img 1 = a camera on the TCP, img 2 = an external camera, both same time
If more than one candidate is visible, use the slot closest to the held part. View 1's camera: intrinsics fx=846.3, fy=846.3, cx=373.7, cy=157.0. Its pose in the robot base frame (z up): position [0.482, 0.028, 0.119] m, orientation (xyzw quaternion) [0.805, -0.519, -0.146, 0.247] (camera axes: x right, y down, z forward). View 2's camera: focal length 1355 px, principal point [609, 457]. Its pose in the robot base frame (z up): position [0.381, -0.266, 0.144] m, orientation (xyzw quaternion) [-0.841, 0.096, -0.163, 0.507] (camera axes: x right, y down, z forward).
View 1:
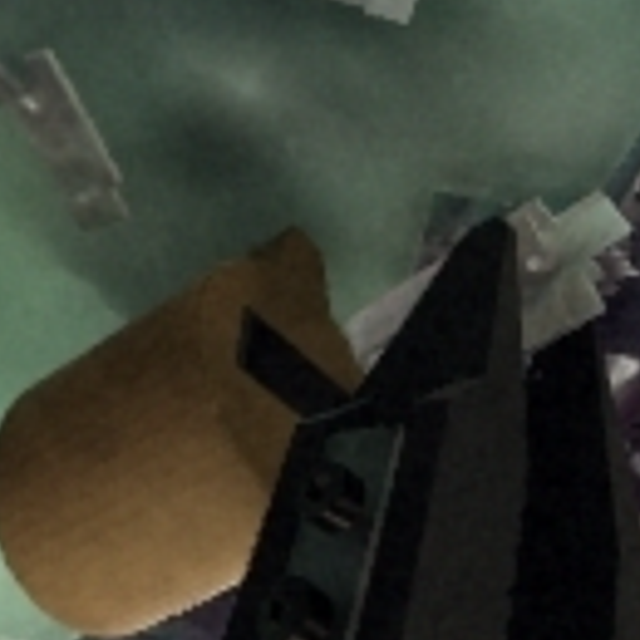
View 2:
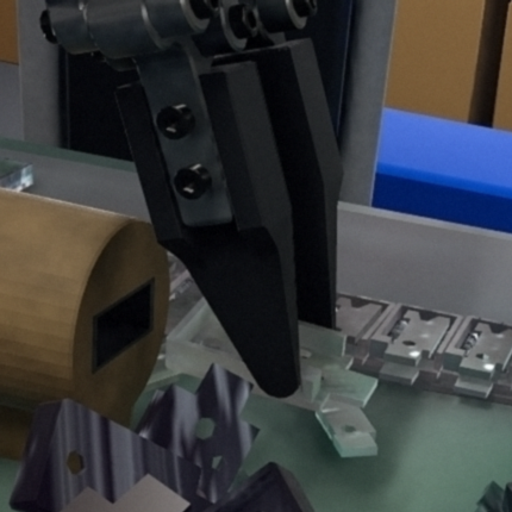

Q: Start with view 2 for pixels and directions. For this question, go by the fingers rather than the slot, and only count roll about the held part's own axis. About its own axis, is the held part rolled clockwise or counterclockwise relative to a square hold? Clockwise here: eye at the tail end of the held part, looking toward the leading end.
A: Counterclockwise

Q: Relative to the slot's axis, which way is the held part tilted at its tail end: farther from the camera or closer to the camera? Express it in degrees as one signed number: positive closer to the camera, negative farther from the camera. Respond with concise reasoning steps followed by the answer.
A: If it were straight, the held part would be seen about 69° from end-on
It's seen about 71° from end-on
Its tail end leans 71 - 69 = 2° farther from the camera, so its leading end points closer to the camera
Answer: -2

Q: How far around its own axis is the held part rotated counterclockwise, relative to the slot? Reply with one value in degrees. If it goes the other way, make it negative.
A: 10

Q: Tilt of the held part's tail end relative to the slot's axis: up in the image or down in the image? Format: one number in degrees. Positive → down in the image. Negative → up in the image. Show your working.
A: Leading end at [185, 329]
30 mm back along its center line: [333, 372]
If it were straight, that would be at [334, 363]
The difference has a component of 8.9 px down in the image
At about 5.19 px/mm, that's 8.9 / 5.19 = 1.7 mm
Its tail end leans asin(1.7 / 30) = 3° that way, so its leading end points up in the image
Answer: 3

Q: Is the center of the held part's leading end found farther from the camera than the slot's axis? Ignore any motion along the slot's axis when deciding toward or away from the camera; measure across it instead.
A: No

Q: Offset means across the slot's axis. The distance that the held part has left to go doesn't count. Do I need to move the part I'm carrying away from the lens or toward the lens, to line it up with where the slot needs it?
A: I need to move it away from the lens.
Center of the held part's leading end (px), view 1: [388, 368]
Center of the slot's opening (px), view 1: [300, 383]
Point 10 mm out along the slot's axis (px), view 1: [354, 352]
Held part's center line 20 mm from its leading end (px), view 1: [507, 295]
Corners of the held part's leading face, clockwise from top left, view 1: [343, 321], [420, 376], [430, 413], [351, 359]
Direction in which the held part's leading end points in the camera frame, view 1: [-0.79, 0.56, 0.27]
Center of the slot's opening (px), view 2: [124, 324]
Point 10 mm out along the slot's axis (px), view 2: [173, 334]
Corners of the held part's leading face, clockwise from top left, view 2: [205, 293], [204, 320], [163, 367], [164, 339]
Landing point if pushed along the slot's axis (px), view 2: [117, 314]
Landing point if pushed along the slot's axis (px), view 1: [312, 410]

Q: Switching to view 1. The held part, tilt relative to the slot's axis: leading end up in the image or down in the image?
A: Down

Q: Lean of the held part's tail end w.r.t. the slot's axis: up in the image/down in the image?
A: Up
